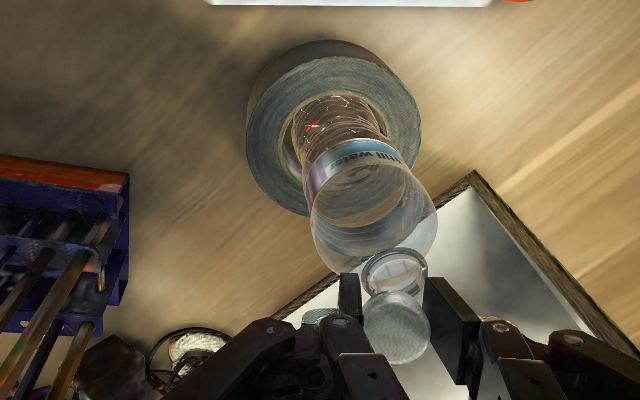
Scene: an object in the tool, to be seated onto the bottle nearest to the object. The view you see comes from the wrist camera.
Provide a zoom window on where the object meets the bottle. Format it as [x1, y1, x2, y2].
[300, 210, 480, 390]
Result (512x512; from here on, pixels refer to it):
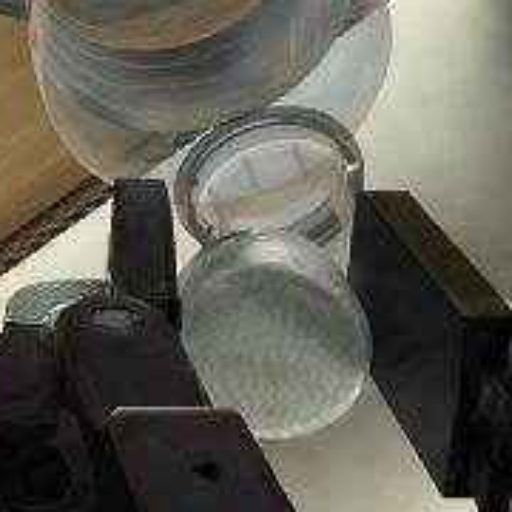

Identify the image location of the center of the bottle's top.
[287, 231]

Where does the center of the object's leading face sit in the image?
[259, 316]

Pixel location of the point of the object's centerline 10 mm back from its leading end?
[273, 357]

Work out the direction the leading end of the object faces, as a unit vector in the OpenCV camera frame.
[-0.02, -0.25, 0.97]

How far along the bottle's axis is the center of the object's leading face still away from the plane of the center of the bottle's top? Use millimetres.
14.8 mm

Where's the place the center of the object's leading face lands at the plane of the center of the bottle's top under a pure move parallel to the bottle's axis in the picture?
[232, 238]

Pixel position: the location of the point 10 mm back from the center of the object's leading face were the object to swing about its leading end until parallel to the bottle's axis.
[279, 376]

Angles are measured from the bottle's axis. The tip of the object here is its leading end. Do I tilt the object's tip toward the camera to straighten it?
Yes.
